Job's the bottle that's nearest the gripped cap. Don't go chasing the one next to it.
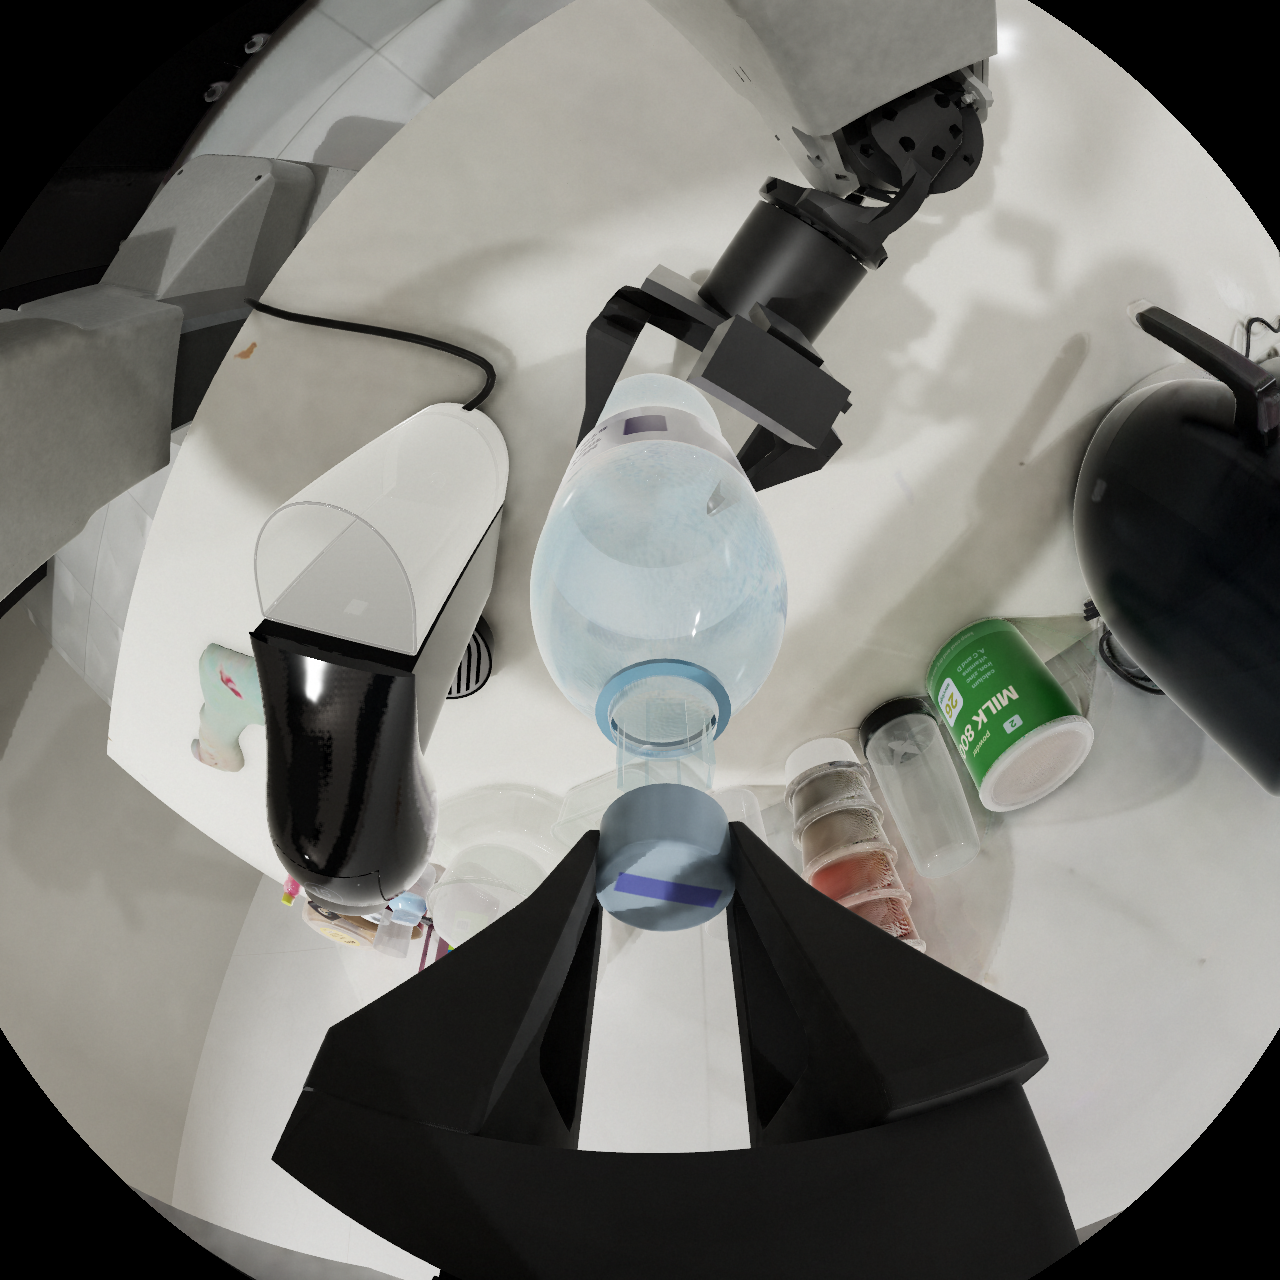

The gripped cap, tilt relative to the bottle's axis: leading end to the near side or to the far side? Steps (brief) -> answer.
Leading end at (664, 834)
10 mm back along its center line: (665, 866)
If it were straight, that would be at (665, 874)
The difference has a component of 6.3 px to the near side
At about 2.14 px/mm, that's 6.3 / 2.14 = 2.9 mm
Its tail end leans asin(2.9 / 10) = 17° that way, so its leading end points to the far side
Answer: far side
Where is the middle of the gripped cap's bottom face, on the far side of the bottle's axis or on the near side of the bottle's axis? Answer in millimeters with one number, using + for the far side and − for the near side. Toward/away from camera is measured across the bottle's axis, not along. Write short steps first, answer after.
Leading end at (664, 834), bottle at (665, 776)
Gap along the axis ≈ 9.0 mm
Pushed straight on, it lands at (663, 801)
Its miss has a component of 24.9 px to the far side
Scale that way ≈ 2.6 px/mm
Offset = 24.9 / 2.6 = 9.6 mm
Answer: 9.6
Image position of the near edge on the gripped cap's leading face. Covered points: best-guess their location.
(663, 783)
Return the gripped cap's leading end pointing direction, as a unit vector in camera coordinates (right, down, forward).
[0.03, -0.35, 0.94]
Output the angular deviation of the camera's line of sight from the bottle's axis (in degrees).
53°
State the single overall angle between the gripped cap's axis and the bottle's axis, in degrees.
17°
